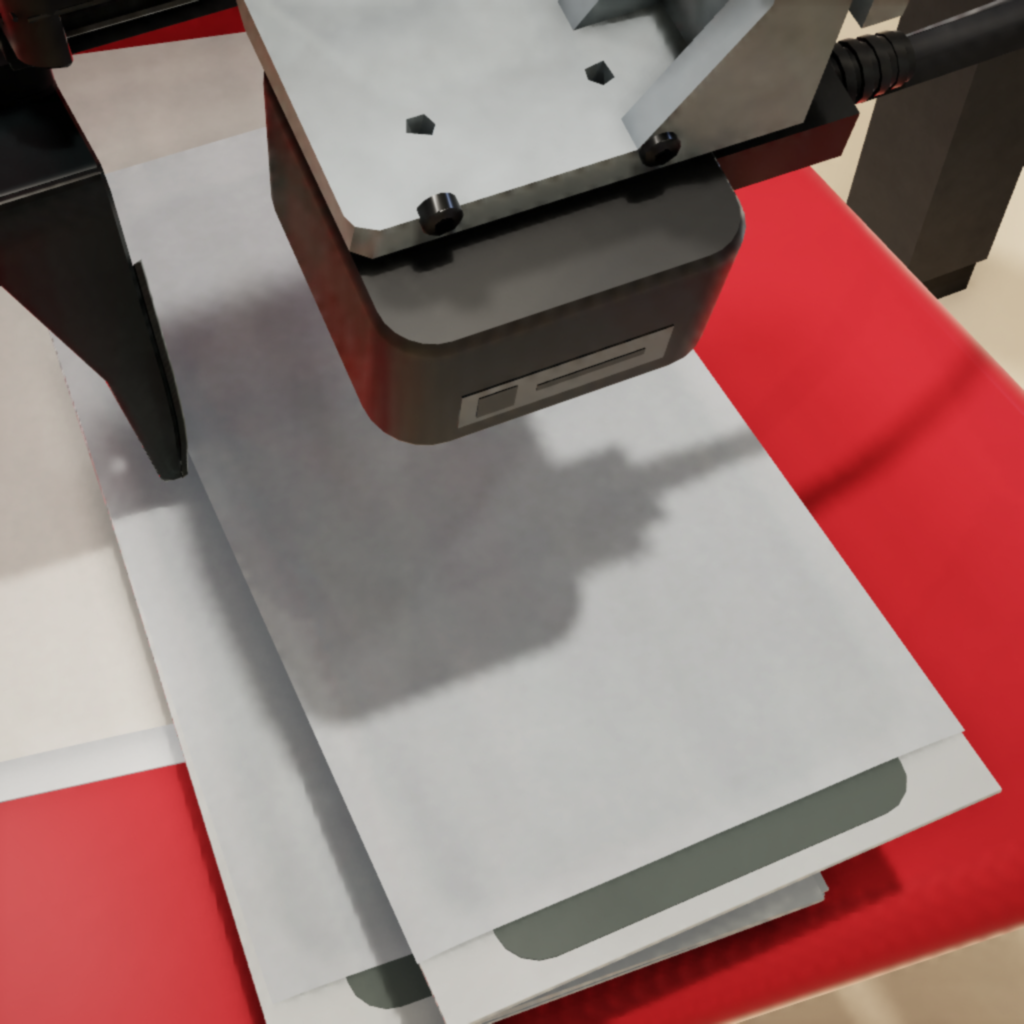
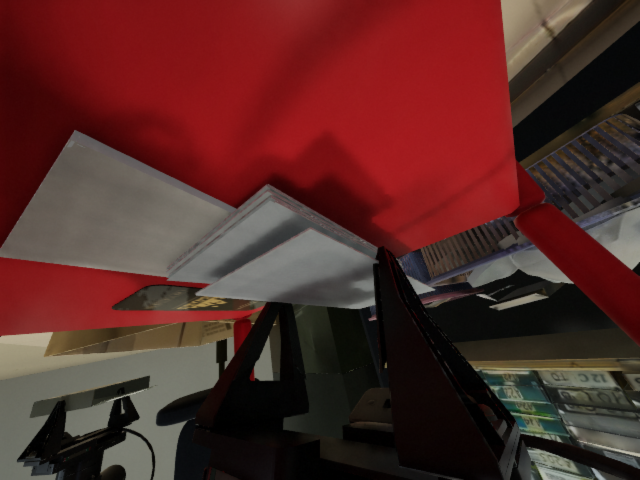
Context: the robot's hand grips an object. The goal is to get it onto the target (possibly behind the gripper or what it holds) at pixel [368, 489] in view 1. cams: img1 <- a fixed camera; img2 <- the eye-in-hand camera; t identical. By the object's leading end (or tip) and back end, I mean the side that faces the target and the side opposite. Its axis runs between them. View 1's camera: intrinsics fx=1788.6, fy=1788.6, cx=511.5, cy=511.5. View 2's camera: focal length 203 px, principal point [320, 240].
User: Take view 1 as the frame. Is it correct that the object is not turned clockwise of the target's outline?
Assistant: Yes
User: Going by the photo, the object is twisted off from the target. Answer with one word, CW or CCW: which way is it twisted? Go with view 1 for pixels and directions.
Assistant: CCW
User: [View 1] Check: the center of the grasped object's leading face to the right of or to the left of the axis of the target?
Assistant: right
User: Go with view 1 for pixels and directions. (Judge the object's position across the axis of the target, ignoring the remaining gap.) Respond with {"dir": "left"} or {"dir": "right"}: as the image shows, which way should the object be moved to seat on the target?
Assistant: {"dir": "left"}
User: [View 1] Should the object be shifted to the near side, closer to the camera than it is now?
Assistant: No
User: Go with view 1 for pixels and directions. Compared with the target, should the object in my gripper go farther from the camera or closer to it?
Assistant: It should go farther from the camera.
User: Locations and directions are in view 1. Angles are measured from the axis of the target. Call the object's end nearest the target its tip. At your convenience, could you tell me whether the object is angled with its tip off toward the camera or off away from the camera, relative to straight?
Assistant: Toward
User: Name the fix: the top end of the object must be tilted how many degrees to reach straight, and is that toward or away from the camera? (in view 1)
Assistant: 3 degrees toward the camera
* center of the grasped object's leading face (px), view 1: [471, 448]
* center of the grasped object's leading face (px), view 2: [348, 290]
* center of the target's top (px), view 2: [321, 273]
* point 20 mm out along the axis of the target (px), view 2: [327, 299]
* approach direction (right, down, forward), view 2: [-0.21, -0.87, 0.44]
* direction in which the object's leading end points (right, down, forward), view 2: [-0.13, -0.88, 0.46]
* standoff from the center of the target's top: 17.4 mm
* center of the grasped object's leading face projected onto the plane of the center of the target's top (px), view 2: [342, 268]
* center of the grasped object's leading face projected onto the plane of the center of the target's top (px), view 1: [466, 511]
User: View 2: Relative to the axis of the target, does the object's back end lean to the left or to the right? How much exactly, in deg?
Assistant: left, 5°
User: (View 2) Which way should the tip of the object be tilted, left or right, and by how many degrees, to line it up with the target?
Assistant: Left, 5 degrees
